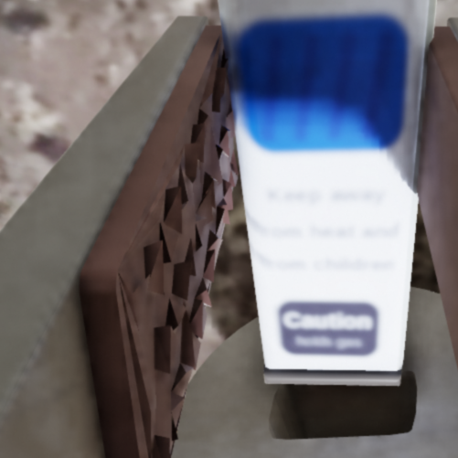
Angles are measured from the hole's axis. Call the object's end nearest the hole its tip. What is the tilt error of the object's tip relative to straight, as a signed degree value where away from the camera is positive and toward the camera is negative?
+3°

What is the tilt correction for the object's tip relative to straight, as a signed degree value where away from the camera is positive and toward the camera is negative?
-3°

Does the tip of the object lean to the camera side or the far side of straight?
It leans to the far side, by 3°.

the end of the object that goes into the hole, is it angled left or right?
left

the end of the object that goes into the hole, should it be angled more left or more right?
right

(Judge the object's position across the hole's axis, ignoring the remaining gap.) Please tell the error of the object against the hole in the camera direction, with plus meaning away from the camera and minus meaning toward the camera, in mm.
+5.1 mm

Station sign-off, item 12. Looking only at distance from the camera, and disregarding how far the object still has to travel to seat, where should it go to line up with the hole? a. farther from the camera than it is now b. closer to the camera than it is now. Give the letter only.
b

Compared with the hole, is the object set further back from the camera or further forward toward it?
Further back

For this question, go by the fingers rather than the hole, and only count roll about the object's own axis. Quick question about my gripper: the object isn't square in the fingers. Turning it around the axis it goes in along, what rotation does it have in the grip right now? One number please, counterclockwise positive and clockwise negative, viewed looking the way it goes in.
-2°

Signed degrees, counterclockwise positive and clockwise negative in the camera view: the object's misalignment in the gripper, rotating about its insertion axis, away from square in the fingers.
-2°

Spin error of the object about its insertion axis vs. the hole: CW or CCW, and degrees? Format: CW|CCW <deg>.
CCW 6

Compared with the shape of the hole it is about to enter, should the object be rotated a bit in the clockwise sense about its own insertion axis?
Yes

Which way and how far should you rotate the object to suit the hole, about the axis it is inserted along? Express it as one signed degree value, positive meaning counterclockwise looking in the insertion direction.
-6°
